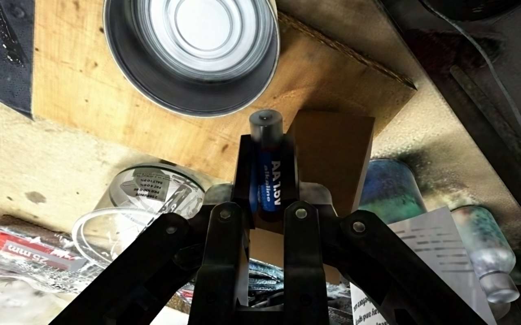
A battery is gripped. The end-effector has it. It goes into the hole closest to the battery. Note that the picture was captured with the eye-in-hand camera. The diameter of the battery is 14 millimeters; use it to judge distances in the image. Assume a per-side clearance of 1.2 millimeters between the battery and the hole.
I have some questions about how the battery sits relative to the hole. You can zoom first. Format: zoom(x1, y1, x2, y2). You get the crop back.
zoom(200, 120, 350, 270)
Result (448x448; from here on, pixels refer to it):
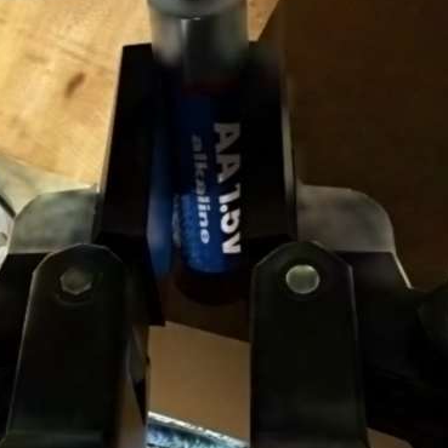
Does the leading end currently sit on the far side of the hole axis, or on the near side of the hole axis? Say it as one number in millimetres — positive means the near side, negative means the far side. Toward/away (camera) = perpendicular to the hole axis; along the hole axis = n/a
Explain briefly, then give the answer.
Leading end at (215, 244), hole at (219, 265)
Gap along the axis ≈ 3.5 mm
Pushed straight in, it lands at (218, 257)
Its miss has a component of 8.3 px to the far side
Scale that way ≈ 4.61 px/mm
Offset = 8.3 / 4.61 = 1.8 mm
So: -1.8
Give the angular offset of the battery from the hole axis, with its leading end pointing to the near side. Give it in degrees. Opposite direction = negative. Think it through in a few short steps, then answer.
If it were straight, the battery would be seen about 39° from end-on
It's seen about 46° from end-on
Its tail end leans 46 - 39 = 7° to the far side, so its leading end points to the near side
So: 7
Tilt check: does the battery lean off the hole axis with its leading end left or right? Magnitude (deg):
5 degrees left
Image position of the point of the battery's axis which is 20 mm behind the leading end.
(208, 153)
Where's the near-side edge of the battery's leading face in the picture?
(221, 274)
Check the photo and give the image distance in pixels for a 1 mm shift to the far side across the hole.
4.6
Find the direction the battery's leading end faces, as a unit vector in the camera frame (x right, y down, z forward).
[0.08, 0.80, 0.60]
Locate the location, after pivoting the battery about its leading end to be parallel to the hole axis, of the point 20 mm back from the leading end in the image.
(200, 164)
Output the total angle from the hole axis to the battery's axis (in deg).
8
